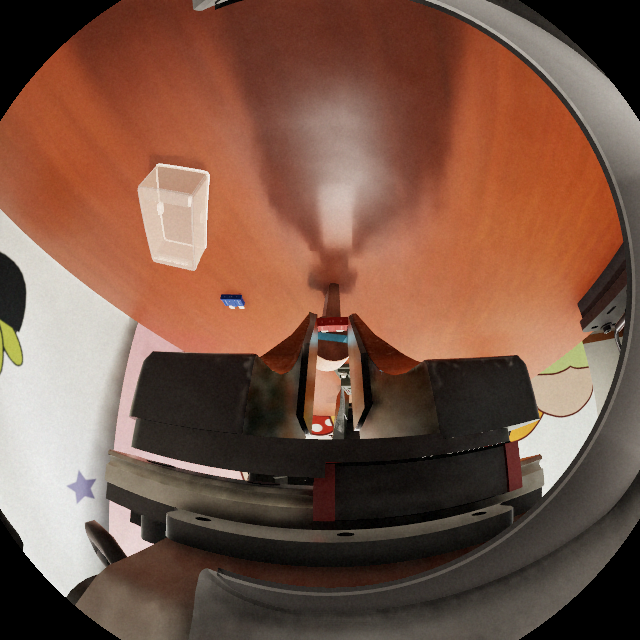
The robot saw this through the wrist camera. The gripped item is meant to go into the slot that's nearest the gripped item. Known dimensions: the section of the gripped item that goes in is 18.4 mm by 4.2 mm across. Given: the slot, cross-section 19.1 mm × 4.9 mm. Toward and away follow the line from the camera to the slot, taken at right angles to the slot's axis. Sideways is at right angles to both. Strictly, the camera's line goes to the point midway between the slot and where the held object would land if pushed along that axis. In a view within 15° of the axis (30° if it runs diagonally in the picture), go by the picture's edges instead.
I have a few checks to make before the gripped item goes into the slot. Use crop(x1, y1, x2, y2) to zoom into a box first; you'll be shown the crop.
crop(270, 280, 370, 380)
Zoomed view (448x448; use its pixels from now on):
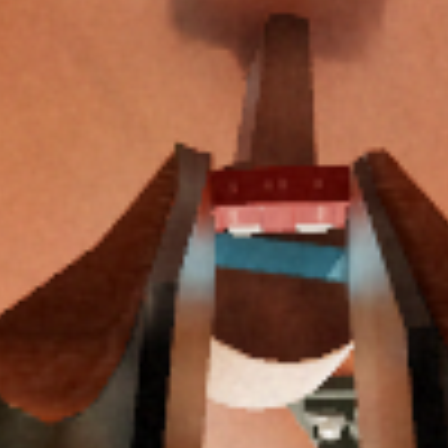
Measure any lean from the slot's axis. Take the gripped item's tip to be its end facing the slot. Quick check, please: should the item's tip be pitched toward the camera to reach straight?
Yes
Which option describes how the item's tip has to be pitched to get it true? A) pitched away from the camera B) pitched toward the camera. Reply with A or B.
B
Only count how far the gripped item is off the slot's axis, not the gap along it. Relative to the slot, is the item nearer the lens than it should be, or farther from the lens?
Farther
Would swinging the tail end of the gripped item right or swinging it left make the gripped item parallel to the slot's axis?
right
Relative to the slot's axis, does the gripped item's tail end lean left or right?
left
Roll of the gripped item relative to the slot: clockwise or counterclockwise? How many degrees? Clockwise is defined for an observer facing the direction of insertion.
5° counterclockwise
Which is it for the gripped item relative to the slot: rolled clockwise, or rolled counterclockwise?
counterclockwise
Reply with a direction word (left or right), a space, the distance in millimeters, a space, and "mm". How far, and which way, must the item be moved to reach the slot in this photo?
right 1.8 mm
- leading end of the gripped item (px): (279, 230)
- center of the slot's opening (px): (279, 256)
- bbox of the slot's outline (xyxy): [213, 233, 343, 280]
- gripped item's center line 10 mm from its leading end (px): (277, 208)
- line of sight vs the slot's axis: 27°
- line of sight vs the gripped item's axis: 17°
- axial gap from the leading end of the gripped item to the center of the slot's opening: 1.6 mm
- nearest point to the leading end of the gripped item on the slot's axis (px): (281, 252)
